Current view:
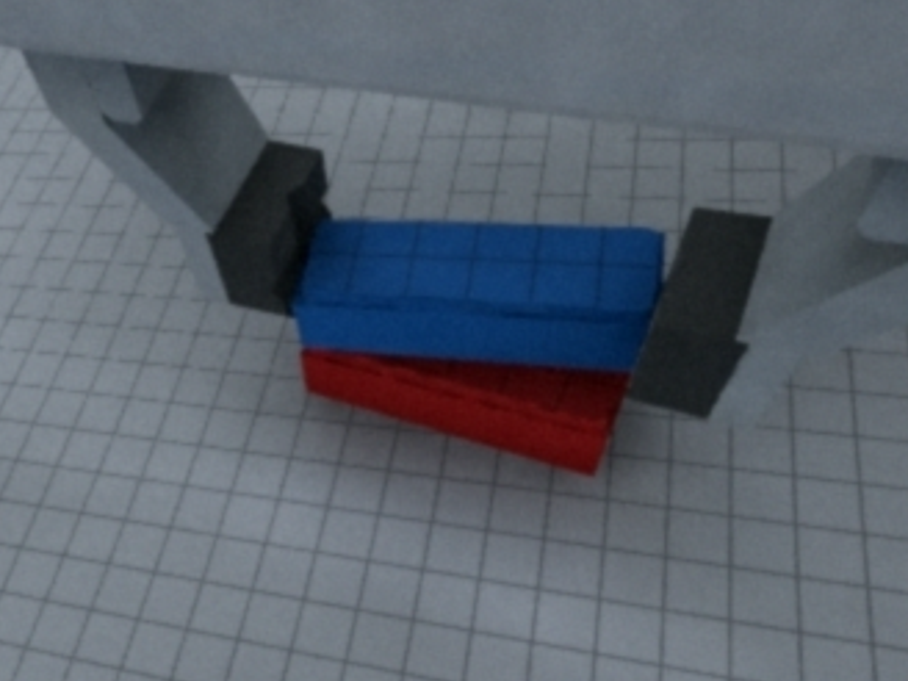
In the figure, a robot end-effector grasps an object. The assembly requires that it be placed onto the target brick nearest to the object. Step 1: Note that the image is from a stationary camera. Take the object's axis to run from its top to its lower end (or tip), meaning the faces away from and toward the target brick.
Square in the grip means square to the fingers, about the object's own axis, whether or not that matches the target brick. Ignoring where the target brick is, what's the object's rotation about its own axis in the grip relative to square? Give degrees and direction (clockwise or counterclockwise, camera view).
12° counterclockwise
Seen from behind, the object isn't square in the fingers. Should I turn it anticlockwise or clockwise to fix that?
clockwise
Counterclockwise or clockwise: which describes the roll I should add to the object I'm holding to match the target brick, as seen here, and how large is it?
Clockwise, 13°.
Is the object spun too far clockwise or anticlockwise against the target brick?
anticlockwise
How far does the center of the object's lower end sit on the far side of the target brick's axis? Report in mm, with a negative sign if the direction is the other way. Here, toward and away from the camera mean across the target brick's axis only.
2.8
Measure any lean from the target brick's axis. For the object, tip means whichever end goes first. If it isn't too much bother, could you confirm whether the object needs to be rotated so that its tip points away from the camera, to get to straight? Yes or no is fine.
No
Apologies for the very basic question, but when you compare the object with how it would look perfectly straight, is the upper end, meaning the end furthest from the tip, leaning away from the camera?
No
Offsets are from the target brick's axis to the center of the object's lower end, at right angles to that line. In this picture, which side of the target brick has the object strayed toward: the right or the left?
It has strayed toward the right.
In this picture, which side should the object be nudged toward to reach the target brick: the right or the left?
It should be nudged toward the left.
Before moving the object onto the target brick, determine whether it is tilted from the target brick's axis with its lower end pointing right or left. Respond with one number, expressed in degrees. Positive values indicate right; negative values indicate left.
1
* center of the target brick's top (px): x=461, y=347
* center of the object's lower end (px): x=469, y=315
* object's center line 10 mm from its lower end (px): x=472, y=267
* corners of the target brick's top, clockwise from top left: x=340, y=280, x=634, y=350, x=605, y=426, x=303, y=343
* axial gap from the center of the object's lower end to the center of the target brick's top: 3.9 mm
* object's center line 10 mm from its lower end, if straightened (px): x=473, y=263
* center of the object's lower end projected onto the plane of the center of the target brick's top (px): x=467, y=333
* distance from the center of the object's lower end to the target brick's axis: 2.8 mm
